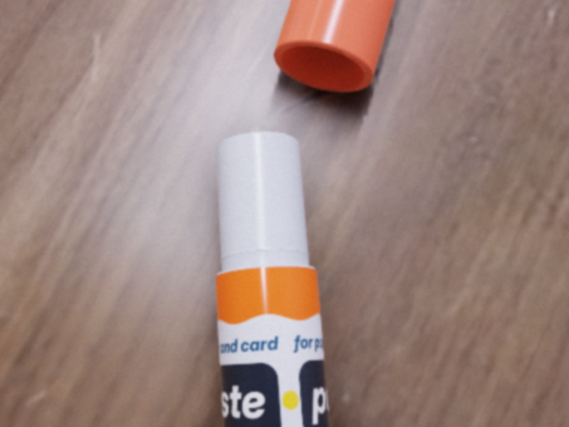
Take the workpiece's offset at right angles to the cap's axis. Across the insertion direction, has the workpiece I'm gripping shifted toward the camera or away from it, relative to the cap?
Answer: It has shifted away from the camera.
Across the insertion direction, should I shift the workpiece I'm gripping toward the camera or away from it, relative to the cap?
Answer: I should shift it toward the camera.
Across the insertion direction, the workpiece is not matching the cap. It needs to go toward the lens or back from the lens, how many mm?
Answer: Toward the lens, 3.1 mm.
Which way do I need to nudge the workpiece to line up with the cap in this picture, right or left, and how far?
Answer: Right, 9.6 mm
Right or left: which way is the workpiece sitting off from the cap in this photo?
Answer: left
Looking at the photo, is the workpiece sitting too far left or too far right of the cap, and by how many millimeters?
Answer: Too far left, 9.6 mm
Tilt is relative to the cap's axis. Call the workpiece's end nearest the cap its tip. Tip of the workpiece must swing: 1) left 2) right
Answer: 2
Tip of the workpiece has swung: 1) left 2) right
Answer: 1
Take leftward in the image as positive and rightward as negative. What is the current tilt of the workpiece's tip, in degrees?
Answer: 20°
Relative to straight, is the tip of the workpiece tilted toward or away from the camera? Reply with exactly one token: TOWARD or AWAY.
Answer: AWAY
